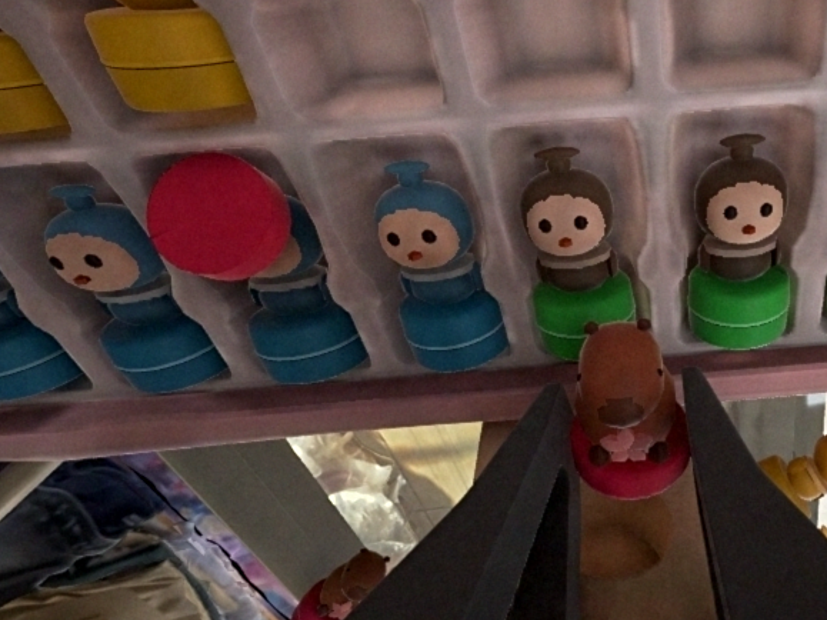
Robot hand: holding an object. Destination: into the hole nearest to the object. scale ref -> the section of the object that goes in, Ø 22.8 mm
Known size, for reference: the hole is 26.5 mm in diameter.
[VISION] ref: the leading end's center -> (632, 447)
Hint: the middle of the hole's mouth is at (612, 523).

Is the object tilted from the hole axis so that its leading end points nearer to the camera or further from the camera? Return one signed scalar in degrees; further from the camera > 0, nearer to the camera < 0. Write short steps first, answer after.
Leading end at (632, 447)
30 mm back along its center line: (617, 334)
If it were straight, that would be at (646, 312)
The difference has a component of 19.6 px nearer to the camera
At about 3.45 px/mm, that's 19.6 / 3.45 = 5.7 mm
Its back end leans asin(5.7 / 30) = 11° that way, so its leading end points further from the camera
=> 11

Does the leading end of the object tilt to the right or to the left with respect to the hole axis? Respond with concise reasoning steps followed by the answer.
Leading end at (632, 447)
30 mm back along its center line: (617, 334)
If it were straight, that would be at (646, 312)
The difference has a component of 26.4 px to the left
At about 6.44 px/mm, that's 26.4 / 6.44 = 4.1 mm
Its back end leans asin(4.1 / 30) = 8° that way, so its leading end points to the right
=> Right

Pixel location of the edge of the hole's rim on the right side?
(673, 528)

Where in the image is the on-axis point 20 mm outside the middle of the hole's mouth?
(617, 458)

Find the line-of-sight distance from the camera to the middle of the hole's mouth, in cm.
12.6 cm

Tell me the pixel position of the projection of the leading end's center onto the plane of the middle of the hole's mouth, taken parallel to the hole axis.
(623, 523)
